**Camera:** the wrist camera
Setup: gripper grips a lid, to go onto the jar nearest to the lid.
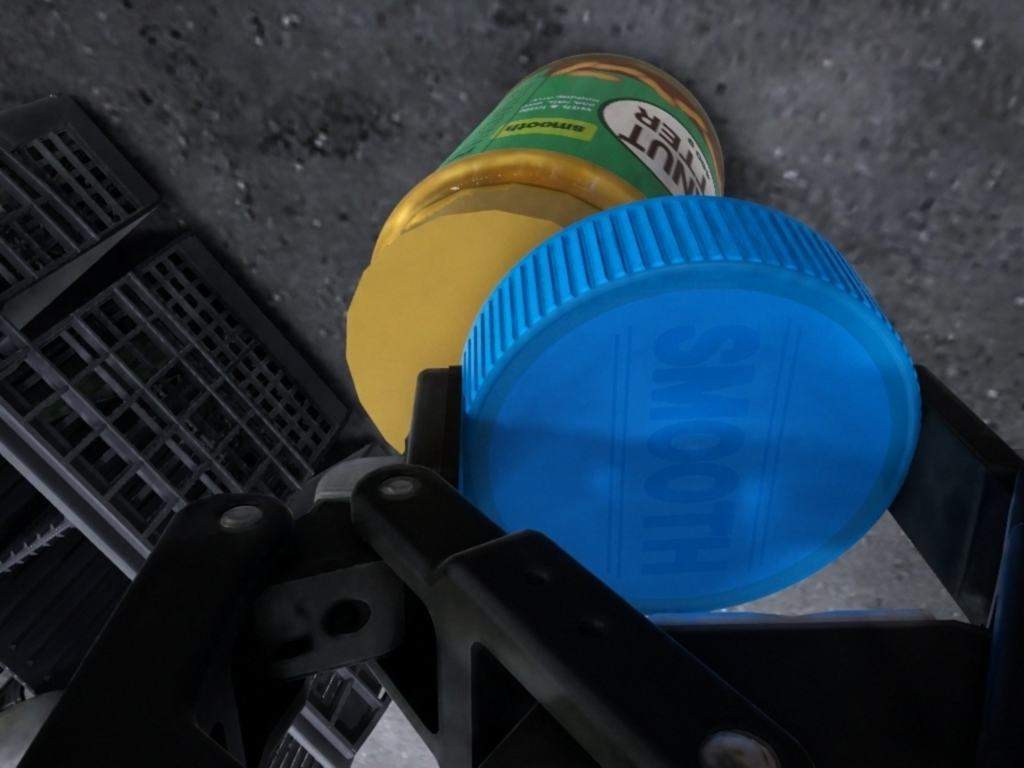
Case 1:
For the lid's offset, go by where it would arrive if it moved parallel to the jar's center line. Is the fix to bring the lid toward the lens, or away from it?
Away from the lens, 17.5 mm.
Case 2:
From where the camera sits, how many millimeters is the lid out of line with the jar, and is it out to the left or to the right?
29.1 mm, to the right
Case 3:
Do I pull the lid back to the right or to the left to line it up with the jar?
left
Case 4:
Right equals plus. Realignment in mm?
-29.1 mm
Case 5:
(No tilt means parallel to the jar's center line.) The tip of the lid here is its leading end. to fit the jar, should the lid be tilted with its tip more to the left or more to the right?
right
